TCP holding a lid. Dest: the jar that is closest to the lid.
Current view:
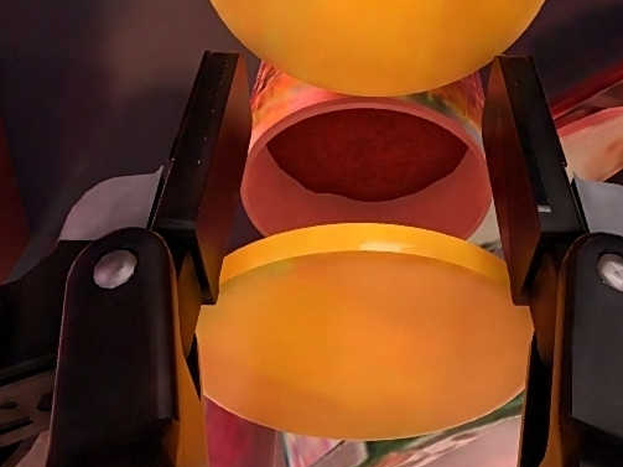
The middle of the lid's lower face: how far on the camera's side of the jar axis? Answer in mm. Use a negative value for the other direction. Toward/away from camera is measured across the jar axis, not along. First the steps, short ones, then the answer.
Leading end at (362,336), jar at (366,197)
Gap along the axis ≈ 35.9 mm
Pushed straight on, it lands at (365,183)
Its miss has a component of 13.5 px toward the camera
Scale that way ≈ 2.77 px/mm
Offset = 13.5 / 2.77 = 4.9 mm
Answer: 4.9
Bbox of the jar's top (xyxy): [240, 102, 492, 272]
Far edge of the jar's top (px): (364,272)
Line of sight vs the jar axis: 51 degrees
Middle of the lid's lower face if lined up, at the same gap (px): (363,350)
